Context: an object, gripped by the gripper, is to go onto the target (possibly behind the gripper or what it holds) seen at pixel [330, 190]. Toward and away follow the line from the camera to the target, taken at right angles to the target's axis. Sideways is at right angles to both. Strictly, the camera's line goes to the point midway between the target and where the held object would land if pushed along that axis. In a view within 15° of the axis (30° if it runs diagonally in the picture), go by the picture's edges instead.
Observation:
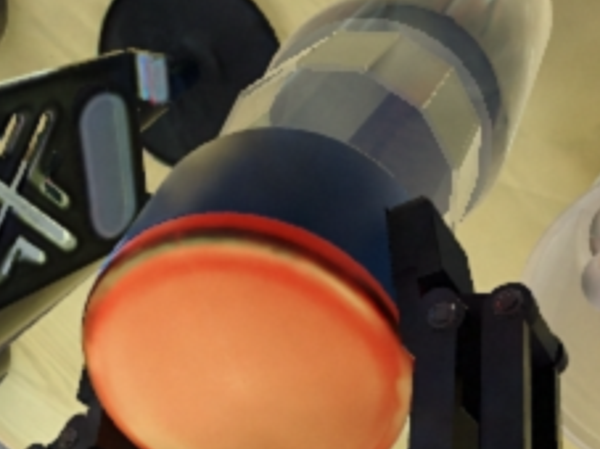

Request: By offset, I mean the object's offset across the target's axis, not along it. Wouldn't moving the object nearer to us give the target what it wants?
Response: Yes
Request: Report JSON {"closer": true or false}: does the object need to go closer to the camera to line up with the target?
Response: {"closer": true}
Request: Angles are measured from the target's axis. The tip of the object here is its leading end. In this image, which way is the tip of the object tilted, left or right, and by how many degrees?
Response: Left, 8 degrees
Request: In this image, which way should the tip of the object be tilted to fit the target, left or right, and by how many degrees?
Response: Right, 8 degrees
